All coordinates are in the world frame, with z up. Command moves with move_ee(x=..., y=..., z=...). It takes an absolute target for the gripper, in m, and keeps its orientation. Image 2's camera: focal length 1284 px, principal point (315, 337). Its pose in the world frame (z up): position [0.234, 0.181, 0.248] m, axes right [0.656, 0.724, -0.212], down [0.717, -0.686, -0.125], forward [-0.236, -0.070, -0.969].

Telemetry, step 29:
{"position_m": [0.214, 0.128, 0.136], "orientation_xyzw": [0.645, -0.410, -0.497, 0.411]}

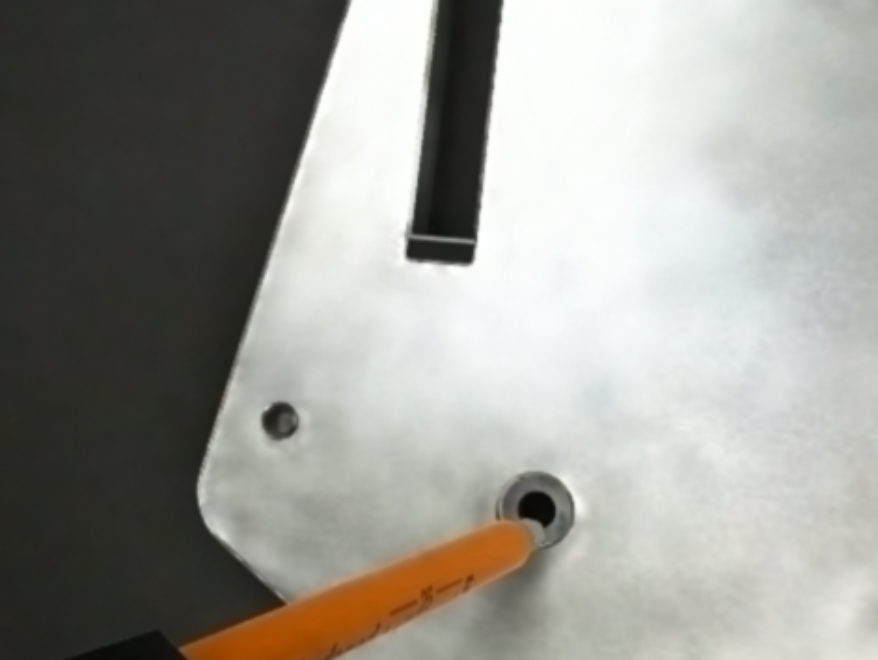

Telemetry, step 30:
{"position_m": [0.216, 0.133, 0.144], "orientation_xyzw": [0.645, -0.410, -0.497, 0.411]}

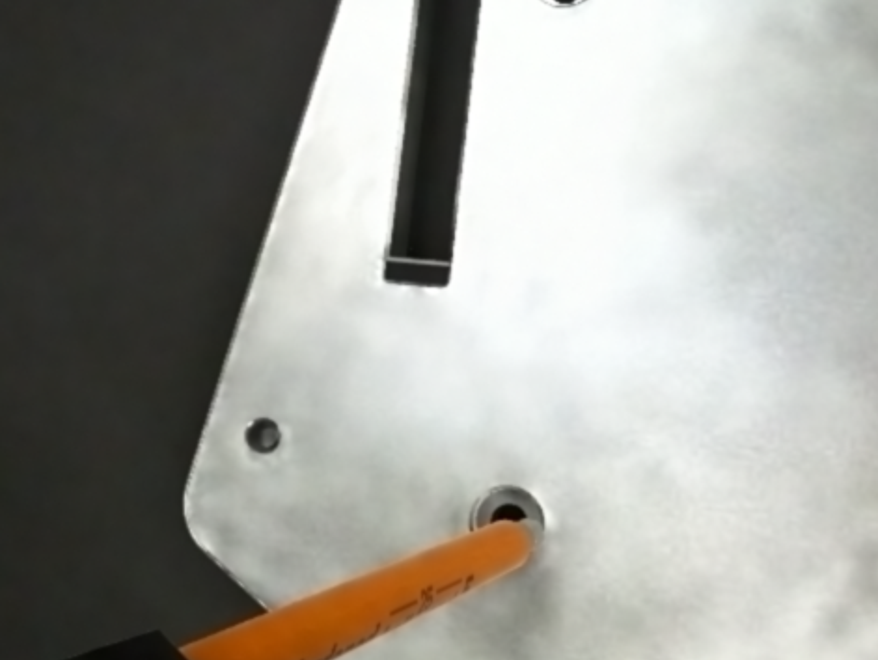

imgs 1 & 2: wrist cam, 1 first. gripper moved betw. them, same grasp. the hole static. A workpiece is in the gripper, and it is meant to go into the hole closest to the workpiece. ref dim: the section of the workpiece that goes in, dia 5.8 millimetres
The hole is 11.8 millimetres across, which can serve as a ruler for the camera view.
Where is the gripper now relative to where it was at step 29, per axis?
[0.002, 0.005, 0.008]
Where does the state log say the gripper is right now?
[0.216, 0.133, 0.144]
